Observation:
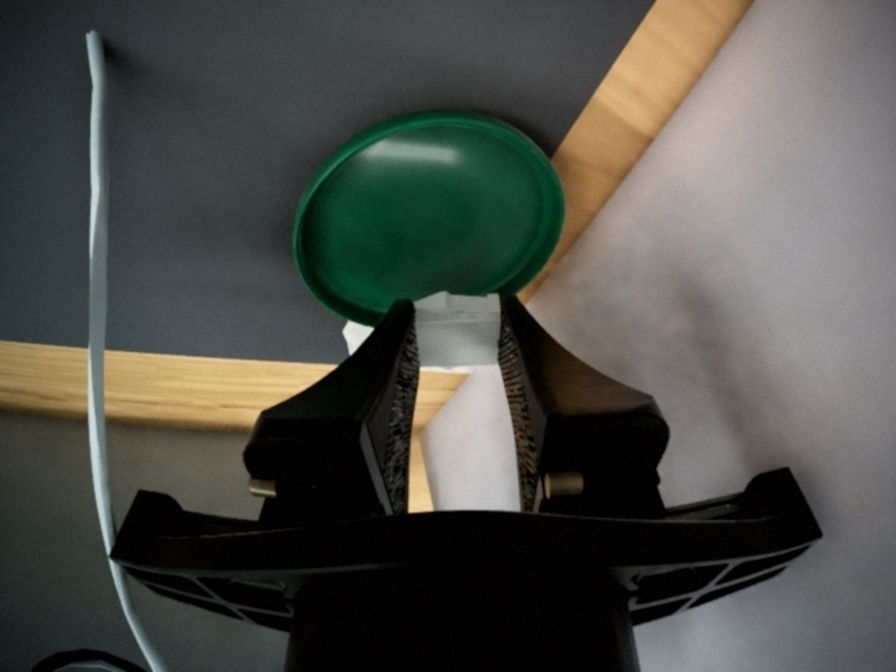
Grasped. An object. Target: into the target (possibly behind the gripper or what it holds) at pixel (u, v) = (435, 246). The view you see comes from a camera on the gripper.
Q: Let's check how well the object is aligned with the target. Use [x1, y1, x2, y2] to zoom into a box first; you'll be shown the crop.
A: [190, 30, 670, 510]
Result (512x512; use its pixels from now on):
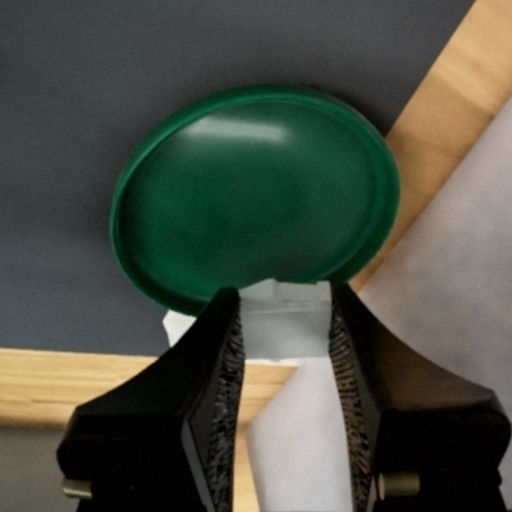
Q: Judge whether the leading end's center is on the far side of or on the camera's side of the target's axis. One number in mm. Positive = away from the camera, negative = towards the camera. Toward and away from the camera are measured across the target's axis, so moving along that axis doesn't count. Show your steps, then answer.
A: Leading end at [284, 312], target at [262, 231]
Gap along the axis ≈ 16.8 mm
Pushed straight in, it lands at [271, 272]
Its miss has a component of 42.0 px away from the camera
Scale that way ≈ 2.2 px/mm
Offset = 42.0 / 2.2 = 19.1 mm
Answer: 19.1
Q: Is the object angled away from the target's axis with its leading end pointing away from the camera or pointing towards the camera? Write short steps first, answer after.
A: Leading end at [284, 312]
10 mm back along its center line: [284, 338]
If it were straight, that would be at [292, 340]
The difference has a component of 2.4 px towards the camera
At about 1.81 px/mm, that's 2.4 / 1.81 = 1.3 mm
Its tail end leans asin(1.3 / 10) = 7° that way, so its leading end points away from the camera
Answer: away
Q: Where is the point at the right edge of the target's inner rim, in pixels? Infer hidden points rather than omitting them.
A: [396, 193]
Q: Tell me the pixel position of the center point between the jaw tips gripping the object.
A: [285, 317]
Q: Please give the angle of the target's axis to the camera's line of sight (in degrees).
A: 44
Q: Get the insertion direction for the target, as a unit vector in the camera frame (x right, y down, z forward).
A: [-0.22, -0.80, 0.55]
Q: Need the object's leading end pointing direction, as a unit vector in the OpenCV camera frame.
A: [-0.01, -0.76, 0.64]
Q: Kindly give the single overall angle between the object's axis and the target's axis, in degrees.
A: 14
